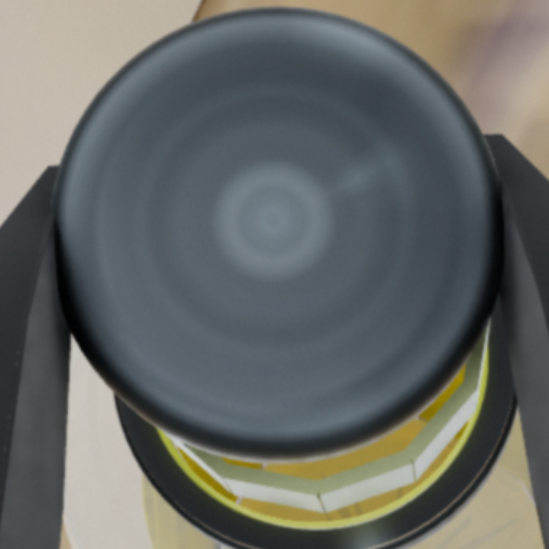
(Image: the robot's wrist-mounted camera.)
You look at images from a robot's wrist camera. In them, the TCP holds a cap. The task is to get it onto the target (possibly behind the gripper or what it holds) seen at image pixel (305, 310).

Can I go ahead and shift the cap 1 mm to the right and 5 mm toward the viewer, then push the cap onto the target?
Not yet. Swing the cap's tail end 10 degrees away from the viewer, pivoting on its bottom. Then make that move, and guide it straight on.
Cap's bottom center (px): (277, 243)
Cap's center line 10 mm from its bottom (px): (274, 226)
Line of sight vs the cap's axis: 9 degrees
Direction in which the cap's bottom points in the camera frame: [0.09, 0.17, 0.98]
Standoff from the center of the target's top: 5 mm
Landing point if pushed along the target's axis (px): (282, 260)
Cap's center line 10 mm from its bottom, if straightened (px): (266, 208)
